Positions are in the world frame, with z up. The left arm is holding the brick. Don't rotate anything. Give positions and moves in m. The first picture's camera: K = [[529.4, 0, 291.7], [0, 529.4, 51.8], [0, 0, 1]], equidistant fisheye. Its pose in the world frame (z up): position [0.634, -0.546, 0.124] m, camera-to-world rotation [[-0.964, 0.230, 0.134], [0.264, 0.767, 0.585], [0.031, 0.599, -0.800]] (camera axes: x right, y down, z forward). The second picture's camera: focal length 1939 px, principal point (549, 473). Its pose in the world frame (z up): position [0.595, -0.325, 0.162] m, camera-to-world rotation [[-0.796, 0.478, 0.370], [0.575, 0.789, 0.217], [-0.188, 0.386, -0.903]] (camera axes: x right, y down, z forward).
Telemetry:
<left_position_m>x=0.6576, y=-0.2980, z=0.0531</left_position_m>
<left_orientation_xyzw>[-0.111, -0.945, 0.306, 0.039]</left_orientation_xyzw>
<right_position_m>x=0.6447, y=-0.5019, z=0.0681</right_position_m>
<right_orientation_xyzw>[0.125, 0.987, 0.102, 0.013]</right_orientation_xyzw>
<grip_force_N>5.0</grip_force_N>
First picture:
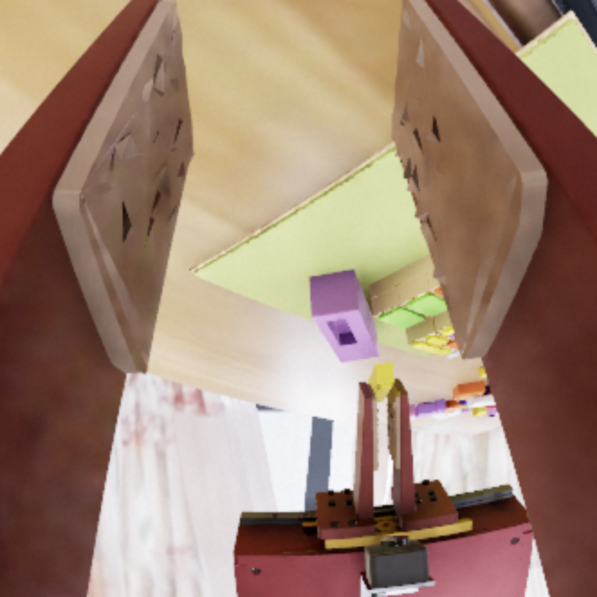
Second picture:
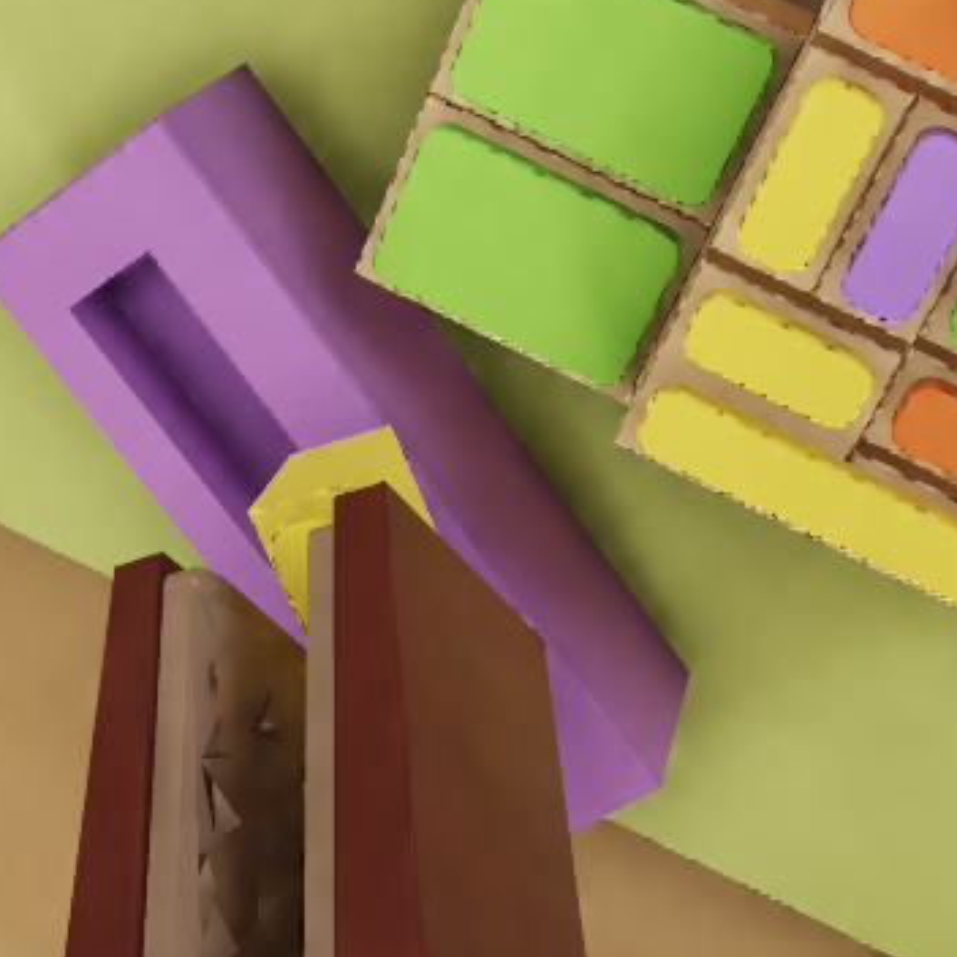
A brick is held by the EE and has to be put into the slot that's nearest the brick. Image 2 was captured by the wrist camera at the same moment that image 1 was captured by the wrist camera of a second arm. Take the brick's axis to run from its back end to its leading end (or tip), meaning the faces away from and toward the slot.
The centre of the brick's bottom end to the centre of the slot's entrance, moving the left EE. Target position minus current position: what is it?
x=0.0131, y=-0.0167, z=-0.0181
